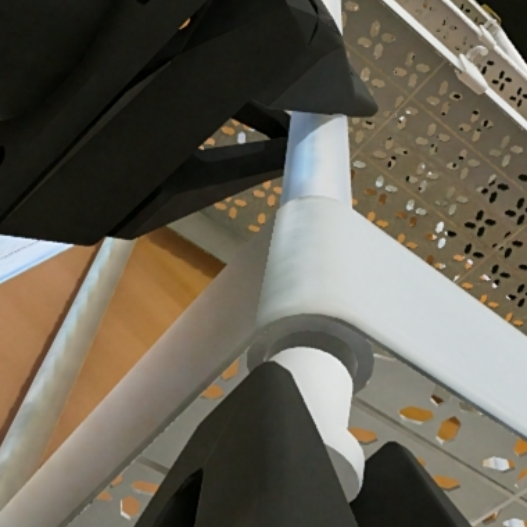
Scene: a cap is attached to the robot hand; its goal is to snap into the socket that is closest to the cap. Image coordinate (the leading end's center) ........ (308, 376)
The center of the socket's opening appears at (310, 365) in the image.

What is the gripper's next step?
Swing the cap's back end 8° to the right and 4° toward the viewer, pivoting on its leading end. Shift the cap 0.6 mm away from the viewer. Then slide it straight in.
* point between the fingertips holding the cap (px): (306, 434)
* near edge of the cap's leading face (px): (309, 344)
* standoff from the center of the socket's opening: 2.6 mm
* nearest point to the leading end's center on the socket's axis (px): (309, 379)
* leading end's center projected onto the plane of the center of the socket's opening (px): (309, 362)
